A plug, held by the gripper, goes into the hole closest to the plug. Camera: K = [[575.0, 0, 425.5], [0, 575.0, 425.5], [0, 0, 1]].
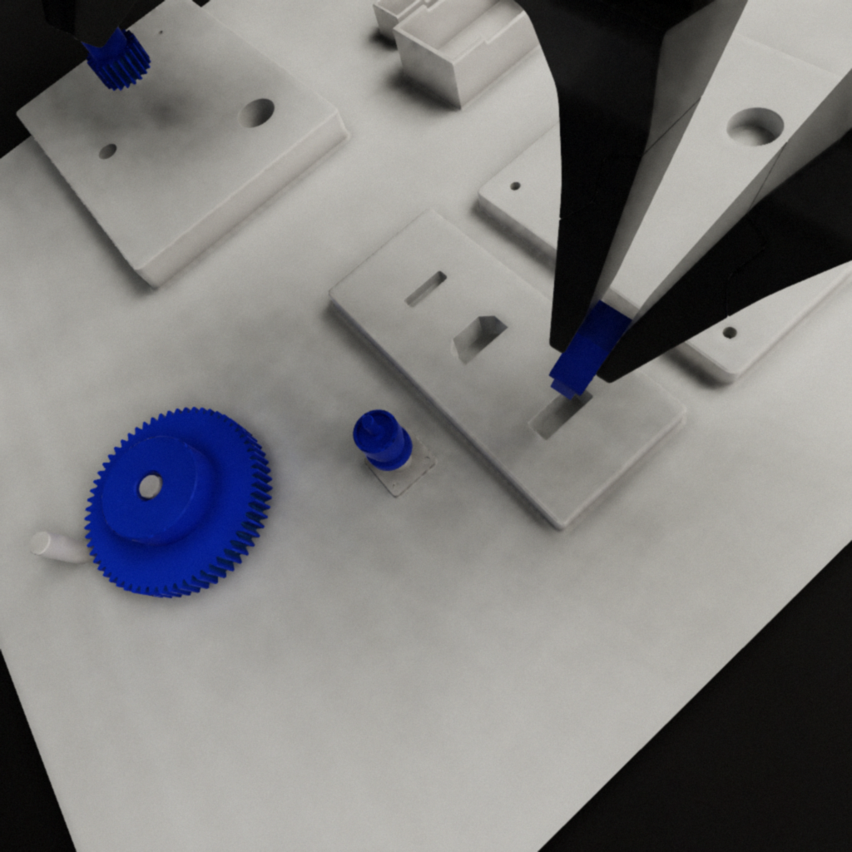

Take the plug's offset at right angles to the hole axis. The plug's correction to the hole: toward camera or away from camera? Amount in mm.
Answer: Toward camera, 4.2 mm.

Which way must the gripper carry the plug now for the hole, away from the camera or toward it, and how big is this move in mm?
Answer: Toward the camera, 4.2 mm.

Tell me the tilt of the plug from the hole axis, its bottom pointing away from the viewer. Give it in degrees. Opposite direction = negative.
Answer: 7

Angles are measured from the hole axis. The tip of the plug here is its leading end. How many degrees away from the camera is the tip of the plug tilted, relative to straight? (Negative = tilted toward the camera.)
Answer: 7°

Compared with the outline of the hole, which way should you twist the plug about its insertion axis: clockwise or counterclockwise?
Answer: Twist it clockwise.

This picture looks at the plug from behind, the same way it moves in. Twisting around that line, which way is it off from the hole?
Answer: Counterclockwise.

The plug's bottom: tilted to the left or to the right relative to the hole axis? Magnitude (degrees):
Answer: left, 11 deg

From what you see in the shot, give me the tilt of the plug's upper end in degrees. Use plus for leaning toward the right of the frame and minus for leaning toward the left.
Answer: 11°

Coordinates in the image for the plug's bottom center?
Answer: (579, 366)

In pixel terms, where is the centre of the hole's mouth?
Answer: (560, 410)

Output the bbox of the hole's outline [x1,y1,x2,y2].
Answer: [526, 380, 593, 440]

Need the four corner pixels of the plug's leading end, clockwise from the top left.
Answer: (588, 334), (608, 347), (570, 400), (550, 386)

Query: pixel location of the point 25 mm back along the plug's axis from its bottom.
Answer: (603, 328)

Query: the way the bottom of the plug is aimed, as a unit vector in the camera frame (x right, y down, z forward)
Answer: [0.05, 0.25, 0.97]

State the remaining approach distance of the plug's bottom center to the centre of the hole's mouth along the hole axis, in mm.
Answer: 18.9 mm

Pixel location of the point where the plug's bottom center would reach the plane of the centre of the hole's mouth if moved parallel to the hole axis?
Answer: (578, 397)
